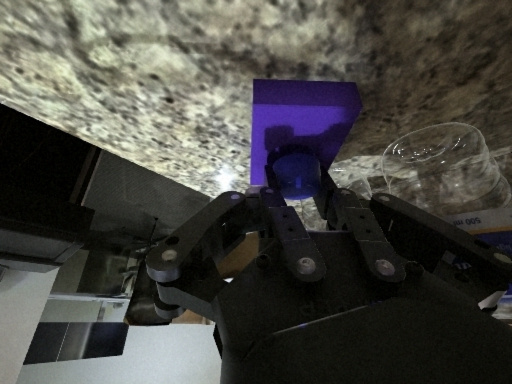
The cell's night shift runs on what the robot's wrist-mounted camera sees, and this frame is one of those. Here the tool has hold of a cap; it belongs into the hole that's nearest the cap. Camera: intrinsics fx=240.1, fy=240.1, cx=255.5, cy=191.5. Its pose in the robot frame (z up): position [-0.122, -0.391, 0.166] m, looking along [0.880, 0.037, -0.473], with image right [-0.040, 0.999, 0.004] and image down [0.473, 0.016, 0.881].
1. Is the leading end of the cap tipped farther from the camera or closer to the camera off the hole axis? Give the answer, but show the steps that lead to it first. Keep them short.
If it were straight, the cap would be seen about 56° from end-on
It's seen about 59° from end-on
Its back end leans 59 - 56 = 3° farther from the camera, so its leading end points closer to the camera
Final answer: Closer
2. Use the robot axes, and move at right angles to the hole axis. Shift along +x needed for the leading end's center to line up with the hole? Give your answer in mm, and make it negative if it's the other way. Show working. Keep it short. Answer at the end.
Move right ≈ -3.0 mm, along [-0.23, 0.97, 0.00]
Move farther from the camera ≈ -1.8 mm, along [0.97, 0.23, 0.00]
x: -3.0 × -0.23 + -1.8 × 0.97 = -1.1 mm
Final answer: -1.1
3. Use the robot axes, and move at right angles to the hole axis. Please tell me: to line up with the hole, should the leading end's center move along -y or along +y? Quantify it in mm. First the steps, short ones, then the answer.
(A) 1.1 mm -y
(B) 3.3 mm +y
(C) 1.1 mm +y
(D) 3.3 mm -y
Move right ≈ -3.0 mm, along [-0.23, 0.97, 0.00]
Move farther from the camera ≈ -1.8 mm, along [0.97, 0.23, 0.00]
y: -3.0 × 0.97 + -1.8 × 0.23 = -3.3 mm
Final answer: D
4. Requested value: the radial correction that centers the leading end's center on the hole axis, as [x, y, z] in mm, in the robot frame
[-1.0, -3.4, 0.0]
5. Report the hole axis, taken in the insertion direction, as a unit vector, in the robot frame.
[0.00, 0.00, -1.00]
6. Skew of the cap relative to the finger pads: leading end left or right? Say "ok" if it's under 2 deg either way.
ok
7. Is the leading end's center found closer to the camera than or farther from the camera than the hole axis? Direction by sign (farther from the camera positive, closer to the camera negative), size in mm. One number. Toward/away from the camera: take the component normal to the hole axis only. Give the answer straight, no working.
1.8
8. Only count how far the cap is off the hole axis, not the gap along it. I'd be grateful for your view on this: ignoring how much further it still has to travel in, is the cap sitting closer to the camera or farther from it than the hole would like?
farther
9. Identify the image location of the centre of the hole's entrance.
[290, 159]
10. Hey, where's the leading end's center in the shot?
[295, 166]
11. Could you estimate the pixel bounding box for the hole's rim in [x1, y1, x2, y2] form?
[266, 144, 315, 172]
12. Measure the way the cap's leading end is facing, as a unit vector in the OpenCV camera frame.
[0.00, -0.91, 0.42]
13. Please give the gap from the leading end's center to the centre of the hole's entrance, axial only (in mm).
4.6 mm
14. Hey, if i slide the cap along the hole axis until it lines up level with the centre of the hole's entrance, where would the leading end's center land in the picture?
[295, 160]
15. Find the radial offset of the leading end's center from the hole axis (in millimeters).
3.5 mm
